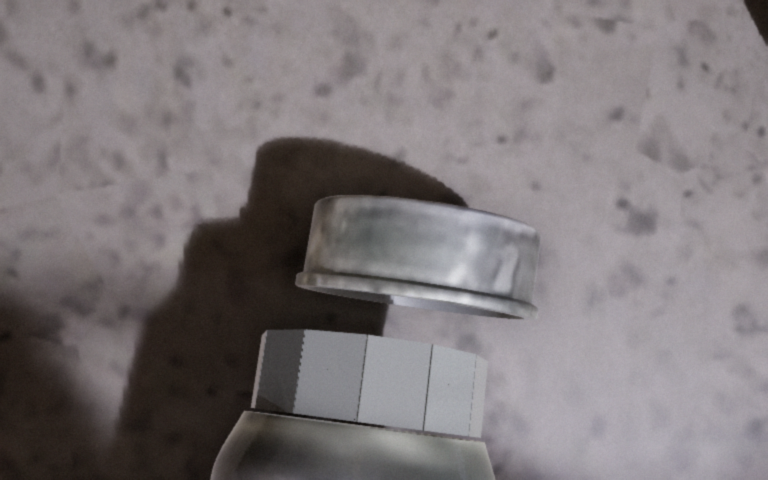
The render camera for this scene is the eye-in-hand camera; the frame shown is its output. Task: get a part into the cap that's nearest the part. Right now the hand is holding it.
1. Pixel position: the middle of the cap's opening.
(415, 301)
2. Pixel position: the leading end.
(373, 348)
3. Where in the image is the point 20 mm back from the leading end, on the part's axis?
(358, 475)
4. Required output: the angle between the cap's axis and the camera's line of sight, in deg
87°
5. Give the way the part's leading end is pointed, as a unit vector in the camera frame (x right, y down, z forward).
[0.12, -0.97, 0.22]
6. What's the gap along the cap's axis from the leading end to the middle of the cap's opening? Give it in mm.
9 mm
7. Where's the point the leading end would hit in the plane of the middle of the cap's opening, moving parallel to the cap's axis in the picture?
(381, 293)
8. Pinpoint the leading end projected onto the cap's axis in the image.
(408, 353)
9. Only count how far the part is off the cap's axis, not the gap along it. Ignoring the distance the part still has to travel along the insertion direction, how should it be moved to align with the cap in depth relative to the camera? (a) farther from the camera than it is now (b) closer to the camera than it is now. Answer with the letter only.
a
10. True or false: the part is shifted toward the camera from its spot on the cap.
True
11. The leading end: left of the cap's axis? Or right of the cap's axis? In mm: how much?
left, 6 mm
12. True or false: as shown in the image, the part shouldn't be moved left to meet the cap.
True
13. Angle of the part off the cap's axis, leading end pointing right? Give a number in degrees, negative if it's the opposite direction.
-1
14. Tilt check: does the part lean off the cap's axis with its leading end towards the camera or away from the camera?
away
